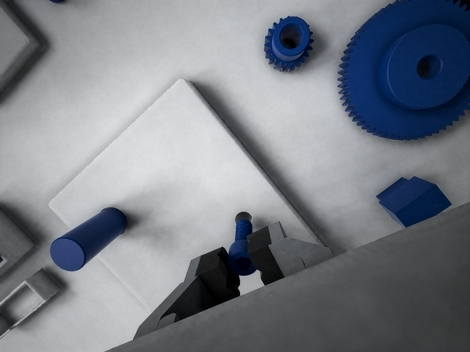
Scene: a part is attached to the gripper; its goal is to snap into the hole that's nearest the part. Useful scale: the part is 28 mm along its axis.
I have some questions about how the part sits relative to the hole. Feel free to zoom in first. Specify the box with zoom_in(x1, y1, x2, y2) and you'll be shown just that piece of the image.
zoom_in(190, 170, 290, 270)
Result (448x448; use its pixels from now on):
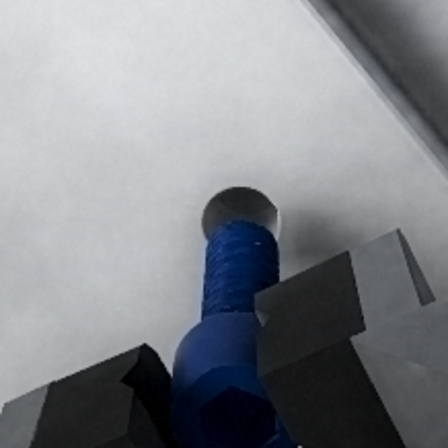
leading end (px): (242, 248)
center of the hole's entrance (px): (241, 223)
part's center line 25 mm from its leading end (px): (238, 397)
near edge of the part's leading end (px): (247, 217)
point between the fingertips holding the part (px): (238, 368)
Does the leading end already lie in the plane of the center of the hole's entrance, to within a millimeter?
no
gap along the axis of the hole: 7.0 mm
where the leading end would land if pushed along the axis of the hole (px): (245, 224)
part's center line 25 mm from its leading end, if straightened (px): (228, 360)
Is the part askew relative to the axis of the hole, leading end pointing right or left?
left
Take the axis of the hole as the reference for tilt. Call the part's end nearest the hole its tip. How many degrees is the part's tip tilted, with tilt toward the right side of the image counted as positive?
-3°
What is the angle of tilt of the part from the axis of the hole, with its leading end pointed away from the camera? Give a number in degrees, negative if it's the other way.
-9
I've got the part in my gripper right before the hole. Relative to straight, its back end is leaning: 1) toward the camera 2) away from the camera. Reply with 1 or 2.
2
